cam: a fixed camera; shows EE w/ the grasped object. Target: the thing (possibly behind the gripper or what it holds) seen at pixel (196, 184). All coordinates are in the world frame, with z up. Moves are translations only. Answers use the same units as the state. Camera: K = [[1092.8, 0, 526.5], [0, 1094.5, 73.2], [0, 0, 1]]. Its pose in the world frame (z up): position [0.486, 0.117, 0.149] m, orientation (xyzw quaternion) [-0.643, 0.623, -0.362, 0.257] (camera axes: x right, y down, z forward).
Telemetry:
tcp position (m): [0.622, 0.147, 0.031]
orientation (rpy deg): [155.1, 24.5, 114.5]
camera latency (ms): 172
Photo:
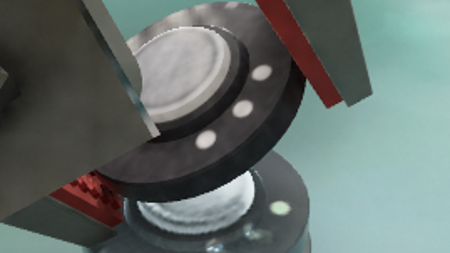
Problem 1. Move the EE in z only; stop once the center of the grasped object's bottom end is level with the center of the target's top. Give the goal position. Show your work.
Now at [0.622, 0.147, 0.031]
Move by [0.000, 0.000, -0.012]
x: 0.622 + 0.000 = 0.622
y: 0.147 + 0.000 = 0.147
z: 0.031 - 0.012 = 0.019
=> [0.622, 0.147, 0.019]
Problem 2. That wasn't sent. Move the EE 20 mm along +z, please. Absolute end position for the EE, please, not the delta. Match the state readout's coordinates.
[0.622, 0.147, 0.051]
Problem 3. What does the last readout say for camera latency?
172 ms
